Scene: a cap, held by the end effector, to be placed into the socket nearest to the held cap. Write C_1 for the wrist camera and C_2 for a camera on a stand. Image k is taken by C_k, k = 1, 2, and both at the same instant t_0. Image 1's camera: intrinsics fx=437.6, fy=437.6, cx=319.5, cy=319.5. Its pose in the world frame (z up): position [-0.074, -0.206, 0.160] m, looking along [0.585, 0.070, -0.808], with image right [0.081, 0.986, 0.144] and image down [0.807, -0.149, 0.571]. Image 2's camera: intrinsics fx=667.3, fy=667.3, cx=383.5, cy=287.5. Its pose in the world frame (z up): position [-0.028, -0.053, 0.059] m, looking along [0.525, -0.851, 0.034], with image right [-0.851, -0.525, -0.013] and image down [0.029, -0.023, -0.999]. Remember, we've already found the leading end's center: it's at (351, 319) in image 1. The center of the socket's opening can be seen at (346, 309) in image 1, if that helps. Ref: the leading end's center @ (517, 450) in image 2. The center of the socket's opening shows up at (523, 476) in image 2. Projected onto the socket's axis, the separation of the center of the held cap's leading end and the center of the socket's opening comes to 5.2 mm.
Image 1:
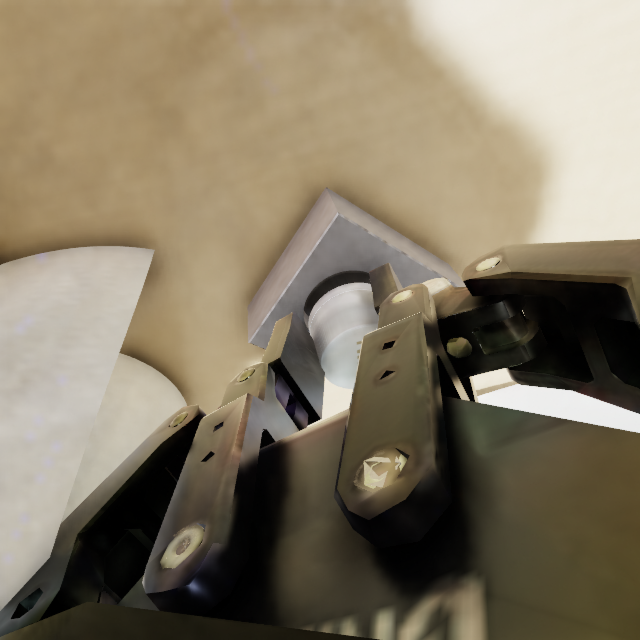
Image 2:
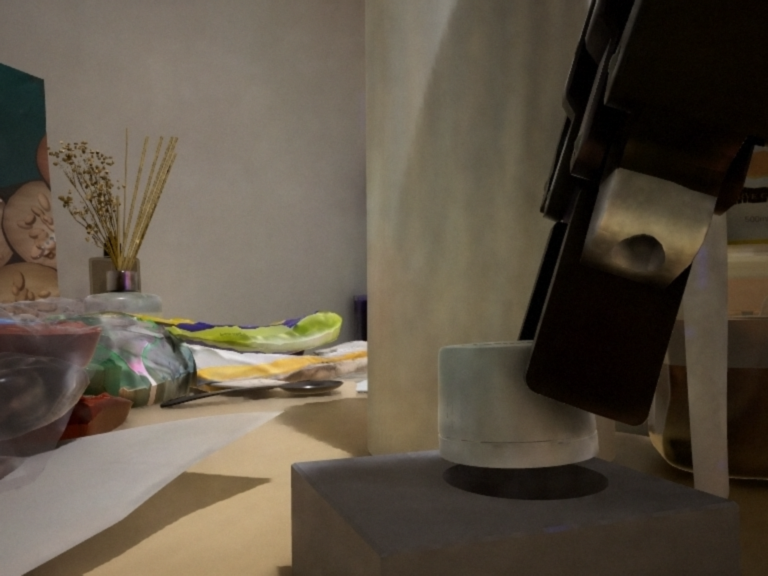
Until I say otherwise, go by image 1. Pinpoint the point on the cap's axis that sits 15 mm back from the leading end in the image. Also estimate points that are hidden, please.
(360, 345)
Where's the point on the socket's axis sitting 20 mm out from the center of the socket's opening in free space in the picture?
(358, 341)
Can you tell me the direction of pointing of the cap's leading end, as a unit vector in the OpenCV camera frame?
[-0.15, -0.61, 0.78]
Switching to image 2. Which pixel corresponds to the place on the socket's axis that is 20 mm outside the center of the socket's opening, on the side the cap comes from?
(521, 377)
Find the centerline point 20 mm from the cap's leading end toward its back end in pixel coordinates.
(511, 351)
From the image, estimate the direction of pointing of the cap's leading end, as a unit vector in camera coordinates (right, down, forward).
[0.06, 1.00, -0.05]
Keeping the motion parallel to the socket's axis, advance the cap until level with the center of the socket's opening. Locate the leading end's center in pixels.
(518, 476)
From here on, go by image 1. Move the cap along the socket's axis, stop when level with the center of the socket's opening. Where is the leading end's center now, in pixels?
(348, 311)
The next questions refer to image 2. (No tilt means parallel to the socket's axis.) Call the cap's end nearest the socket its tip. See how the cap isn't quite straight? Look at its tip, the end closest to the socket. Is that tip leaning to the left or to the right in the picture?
Right
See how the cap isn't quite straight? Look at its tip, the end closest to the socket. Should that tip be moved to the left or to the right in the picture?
Left
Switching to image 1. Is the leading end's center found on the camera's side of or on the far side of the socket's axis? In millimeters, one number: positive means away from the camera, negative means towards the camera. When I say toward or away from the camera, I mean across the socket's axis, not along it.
+1.1
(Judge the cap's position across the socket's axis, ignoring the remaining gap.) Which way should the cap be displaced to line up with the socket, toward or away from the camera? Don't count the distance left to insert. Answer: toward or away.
toward
